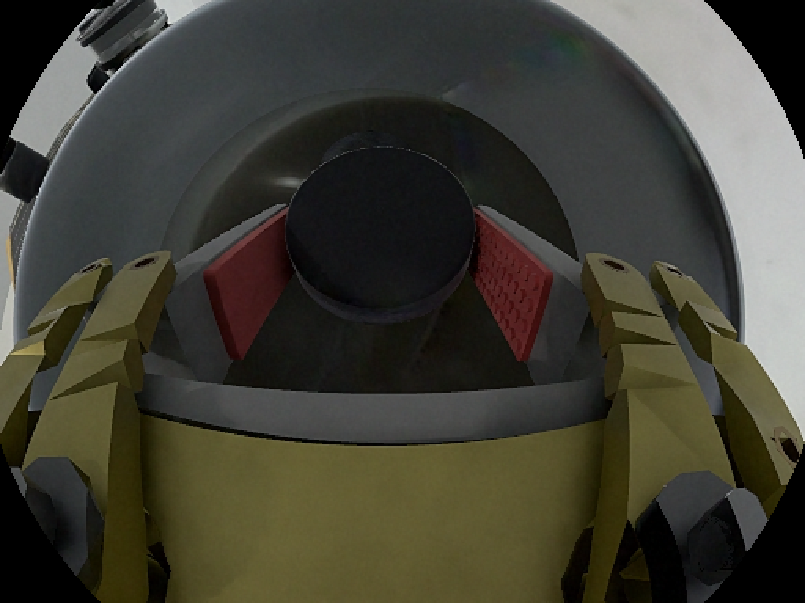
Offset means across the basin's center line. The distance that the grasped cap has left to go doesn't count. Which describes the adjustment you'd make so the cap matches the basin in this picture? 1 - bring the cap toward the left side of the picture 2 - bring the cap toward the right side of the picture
1

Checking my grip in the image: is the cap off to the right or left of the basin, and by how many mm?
Right, 11.2 mm

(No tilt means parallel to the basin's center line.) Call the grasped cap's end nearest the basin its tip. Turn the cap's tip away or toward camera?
away

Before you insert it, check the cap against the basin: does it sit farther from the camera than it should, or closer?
Closer

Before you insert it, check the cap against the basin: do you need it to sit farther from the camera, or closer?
Farther

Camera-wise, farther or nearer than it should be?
Nearer
